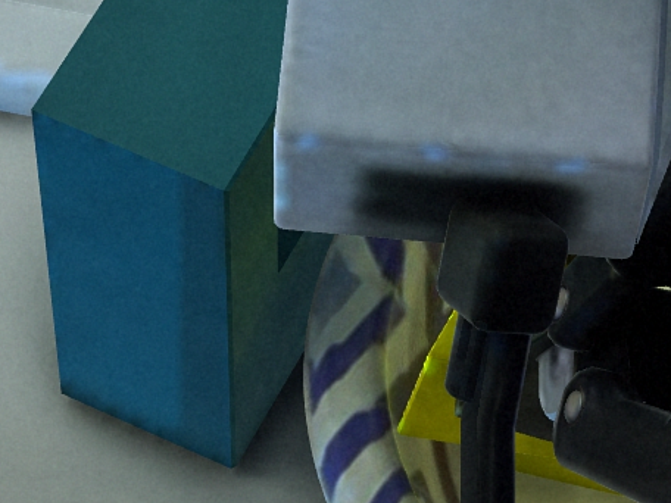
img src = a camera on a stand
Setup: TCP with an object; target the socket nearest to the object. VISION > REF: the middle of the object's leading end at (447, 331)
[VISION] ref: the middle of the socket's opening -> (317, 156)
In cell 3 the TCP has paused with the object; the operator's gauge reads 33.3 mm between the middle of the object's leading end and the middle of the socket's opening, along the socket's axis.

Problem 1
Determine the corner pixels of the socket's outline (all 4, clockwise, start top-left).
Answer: (357, 35), (354, 146), (277, 275), (277, 167)

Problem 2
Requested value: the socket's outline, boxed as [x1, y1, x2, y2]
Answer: [277, 35, 357, 275]

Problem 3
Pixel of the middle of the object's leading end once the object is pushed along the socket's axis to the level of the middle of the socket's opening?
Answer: (254, 249)

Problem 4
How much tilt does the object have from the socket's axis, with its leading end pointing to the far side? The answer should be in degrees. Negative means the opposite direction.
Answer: -8

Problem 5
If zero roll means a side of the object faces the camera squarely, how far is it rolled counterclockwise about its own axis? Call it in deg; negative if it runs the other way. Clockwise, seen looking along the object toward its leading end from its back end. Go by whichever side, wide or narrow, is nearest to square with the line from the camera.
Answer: -28

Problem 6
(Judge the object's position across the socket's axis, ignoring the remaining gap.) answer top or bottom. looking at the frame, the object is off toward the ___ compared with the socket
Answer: bottom

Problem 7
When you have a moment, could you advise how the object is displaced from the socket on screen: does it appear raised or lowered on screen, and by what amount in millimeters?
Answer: Lowered, 17 mm

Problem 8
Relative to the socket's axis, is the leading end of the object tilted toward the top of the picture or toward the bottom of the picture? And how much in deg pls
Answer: 6 deg up

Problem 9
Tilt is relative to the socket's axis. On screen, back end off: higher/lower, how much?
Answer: Lower, 6°

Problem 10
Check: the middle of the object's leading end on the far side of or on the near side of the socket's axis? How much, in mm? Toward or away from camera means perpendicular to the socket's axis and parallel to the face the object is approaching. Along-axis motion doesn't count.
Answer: 13 mm to the near side

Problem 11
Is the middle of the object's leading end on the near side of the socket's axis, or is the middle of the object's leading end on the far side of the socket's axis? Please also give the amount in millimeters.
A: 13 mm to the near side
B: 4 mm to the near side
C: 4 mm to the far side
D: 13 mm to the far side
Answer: A
